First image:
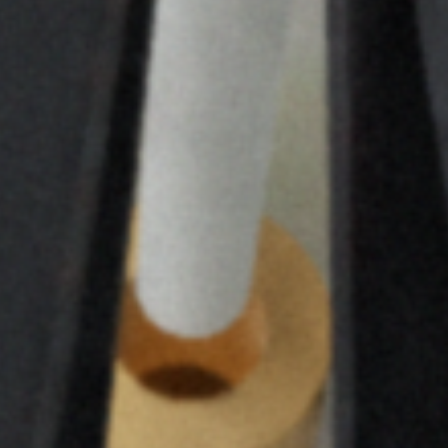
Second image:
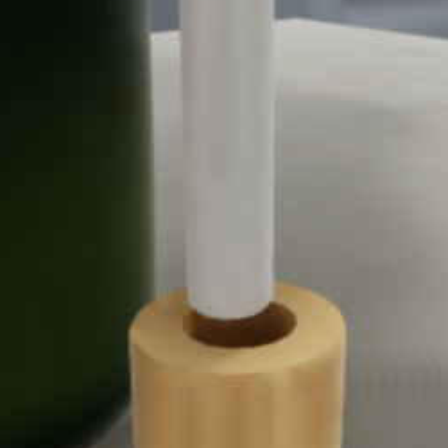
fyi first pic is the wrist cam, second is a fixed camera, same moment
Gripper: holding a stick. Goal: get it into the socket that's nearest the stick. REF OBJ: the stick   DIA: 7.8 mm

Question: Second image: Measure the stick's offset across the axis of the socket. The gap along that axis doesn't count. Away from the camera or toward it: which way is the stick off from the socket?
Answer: toward
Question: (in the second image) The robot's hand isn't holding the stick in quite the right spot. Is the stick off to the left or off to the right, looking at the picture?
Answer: It's off to the left.
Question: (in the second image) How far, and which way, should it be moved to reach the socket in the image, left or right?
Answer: 0.9 mm right
